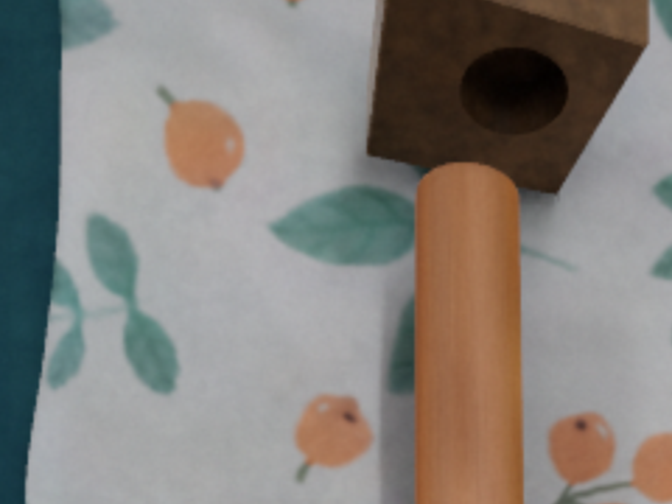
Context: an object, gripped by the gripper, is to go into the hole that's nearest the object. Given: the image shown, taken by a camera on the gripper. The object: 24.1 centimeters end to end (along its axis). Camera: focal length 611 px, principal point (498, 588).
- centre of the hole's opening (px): (513, 94)
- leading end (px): (467, 195)
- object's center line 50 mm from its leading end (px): (469, 390)
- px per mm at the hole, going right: 4.0
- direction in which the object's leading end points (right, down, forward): [-0.01, -1.00, 0.01]
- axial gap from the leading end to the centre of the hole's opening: 24 mm
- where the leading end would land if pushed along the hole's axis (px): (468, 100)
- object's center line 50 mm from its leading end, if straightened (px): (466, 389)
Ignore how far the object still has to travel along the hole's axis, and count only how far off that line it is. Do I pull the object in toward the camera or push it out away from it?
Pull it in toward the camera, 2 mm.
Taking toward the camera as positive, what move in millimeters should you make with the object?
2 mm
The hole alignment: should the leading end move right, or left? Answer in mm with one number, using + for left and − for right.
-12
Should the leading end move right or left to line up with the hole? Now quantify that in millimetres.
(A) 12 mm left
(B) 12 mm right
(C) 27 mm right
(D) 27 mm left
B
